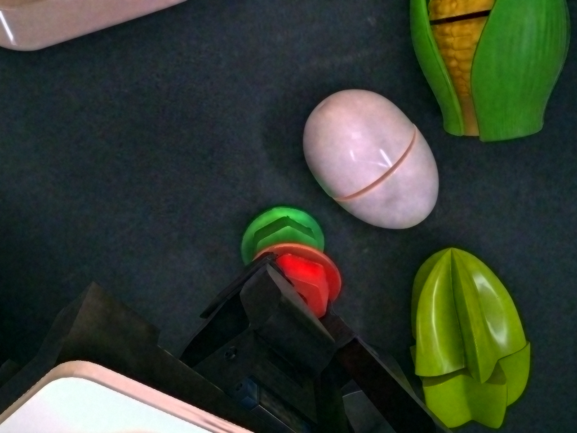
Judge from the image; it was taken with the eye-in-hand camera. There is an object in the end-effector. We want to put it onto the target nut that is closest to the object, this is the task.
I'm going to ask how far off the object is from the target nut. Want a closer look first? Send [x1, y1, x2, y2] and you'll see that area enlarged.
[190, 190, 360, 360]
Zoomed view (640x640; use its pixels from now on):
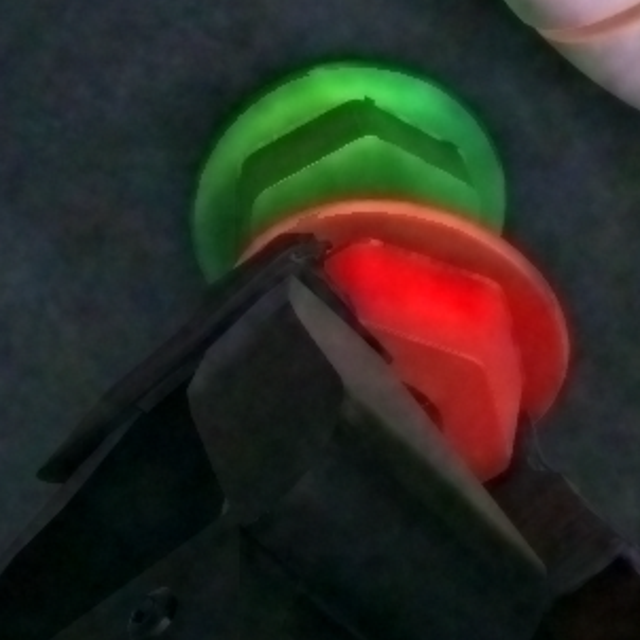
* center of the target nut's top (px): (365,258)
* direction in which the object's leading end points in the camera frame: [0.16, -0.60, 0.78]
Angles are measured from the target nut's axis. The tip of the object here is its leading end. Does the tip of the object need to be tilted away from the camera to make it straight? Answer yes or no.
yes
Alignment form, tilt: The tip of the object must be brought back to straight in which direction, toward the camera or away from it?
The tip must be brought back 11.1° away from the camera.
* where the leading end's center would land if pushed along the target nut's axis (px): (378,282)
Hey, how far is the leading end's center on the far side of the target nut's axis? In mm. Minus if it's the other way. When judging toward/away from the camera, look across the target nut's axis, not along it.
3.1
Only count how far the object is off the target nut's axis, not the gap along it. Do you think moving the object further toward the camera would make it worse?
No
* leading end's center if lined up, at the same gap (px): (381,304)
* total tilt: 24.1°
